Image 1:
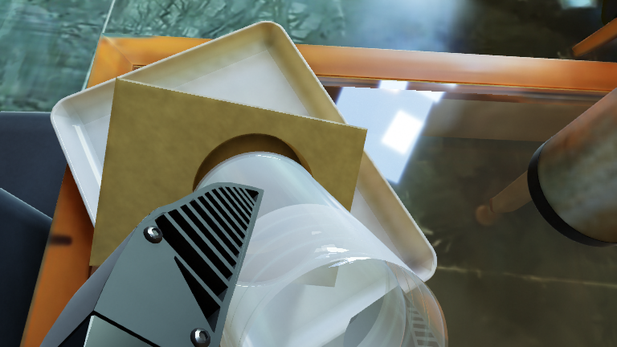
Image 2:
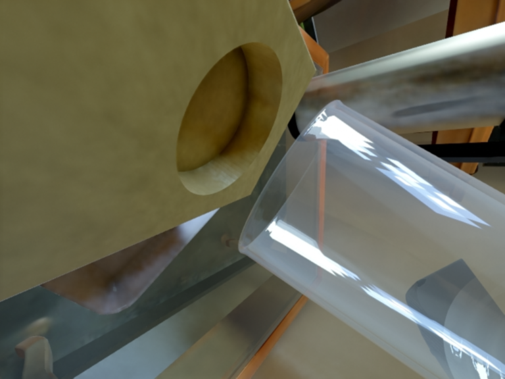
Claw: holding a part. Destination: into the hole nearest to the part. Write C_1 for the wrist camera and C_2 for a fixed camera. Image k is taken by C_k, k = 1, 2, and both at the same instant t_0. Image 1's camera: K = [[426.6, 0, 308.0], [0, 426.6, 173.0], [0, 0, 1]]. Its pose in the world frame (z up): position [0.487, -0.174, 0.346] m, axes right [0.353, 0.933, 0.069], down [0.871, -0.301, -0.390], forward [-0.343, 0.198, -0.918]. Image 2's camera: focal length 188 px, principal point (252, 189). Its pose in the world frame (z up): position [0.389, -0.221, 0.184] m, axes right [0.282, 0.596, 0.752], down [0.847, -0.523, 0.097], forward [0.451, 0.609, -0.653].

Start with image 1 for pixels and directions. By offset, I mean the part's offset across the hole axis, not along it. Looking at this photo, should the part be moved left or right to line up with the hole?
It should be moved right.

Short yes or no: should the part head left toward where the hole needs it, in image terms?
No
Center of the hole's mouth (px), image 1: (255, 195)
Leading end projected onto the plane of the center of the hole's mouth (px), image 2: (231, 145)
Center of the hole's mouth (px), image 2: (239, 133)
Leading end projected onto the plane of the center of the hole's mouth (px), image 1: (250, 205)
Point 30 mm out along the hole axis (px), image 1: (264, 207)
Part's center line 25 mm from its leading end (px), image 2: (344, 217)
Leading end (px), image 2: (288, 182)
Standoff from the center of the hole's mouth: 31.8 mm

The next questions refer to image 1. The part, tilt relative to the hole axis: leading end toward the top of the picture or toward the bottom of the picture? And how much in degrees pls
0°
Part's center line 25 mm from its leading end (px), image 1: (267, 235)
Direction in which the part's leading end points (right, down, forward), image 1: [-0.27, -0.15, 0.95]

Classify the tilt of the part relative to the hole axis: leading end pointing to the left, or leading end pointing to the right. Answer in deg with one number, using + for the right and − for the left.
-1
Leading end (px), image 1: (258, 220)

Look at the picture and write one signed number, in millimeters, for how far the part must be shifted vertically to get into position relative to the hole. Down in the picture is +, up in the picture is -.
-5.8 mm

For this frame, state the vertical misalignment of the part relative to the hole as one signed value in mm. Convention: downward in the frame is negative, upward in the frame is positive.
-5.8 mm

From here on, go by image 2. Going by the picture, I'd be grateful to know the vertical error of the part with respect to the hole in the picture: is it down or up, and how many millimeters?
Down, 6.6 mm

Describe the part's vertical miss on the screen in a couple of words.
Too far down

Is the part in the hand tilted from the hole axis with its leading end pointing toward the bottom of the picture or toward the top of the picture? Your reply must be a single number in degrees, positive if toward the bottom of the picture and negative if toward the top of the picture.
1
